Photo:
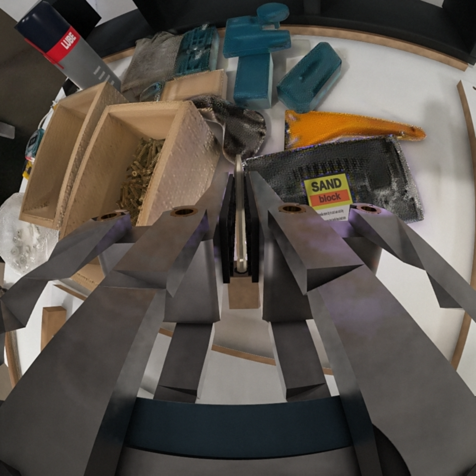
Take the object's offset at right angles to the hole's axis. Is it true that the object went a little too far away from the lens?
No
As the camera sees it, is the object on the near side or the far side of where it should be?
the near side
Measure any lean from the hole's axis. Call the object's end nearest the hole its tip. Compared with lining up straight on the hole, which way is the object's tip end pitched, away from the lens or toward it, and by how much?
Away from the lens, 5°
